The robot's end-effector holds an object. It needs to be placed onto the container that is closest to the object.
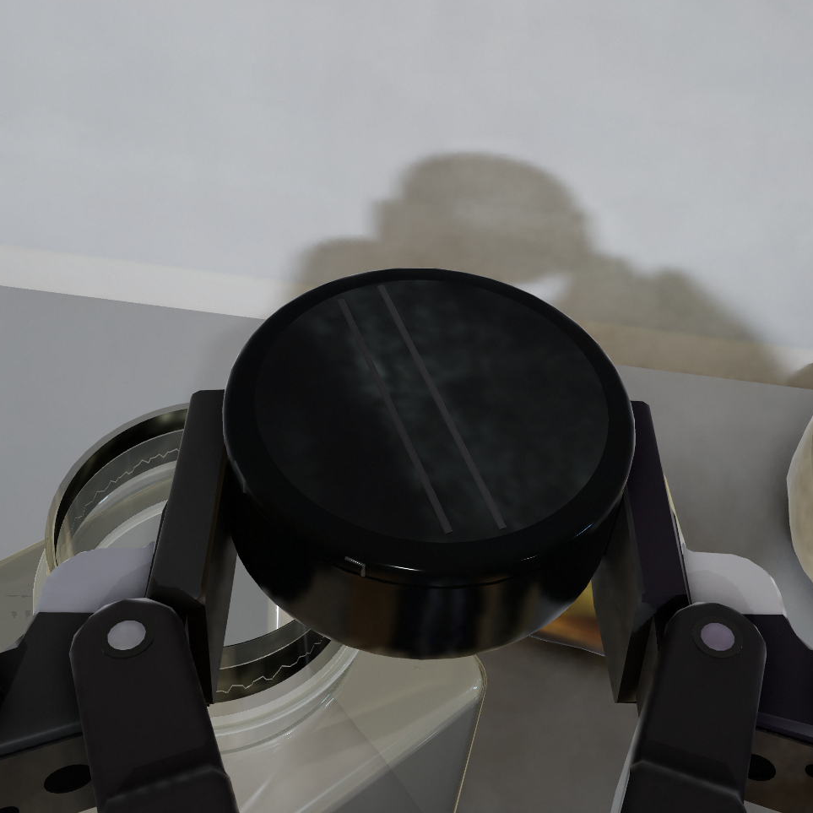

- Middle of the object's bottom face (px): [421, 490]
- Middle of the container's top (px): [210, 516]
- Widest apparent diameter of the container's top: 324 px
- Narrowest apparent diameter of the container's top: 255 px
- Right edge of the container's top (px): [367, 517]
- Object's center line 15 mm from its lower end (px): [431, 419]
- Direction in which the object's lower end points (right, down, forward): [-0.15, 0.75, 0.64]
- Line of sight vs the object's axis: 39°
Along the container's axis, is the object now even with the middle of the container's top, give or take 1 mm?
No
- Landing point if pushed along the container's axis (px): [409, 572]
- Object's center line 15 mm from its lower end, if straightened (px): [431, 421]
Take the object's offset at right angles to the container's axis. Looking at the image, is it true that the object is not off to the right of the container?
No
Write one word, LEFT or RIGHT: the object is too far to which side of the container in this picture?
RIGHT
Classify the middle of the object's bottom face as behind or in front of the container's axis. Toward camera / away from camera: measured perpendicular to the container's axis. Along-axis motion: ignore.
In front
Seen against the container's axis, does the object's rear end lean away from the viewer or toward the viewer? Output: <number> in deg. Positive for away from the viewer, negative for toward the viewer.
1
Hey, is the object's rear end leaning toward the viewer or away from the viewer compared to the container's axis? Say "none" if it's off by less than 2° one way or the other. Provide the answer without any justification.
none
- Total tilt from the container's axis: 2°
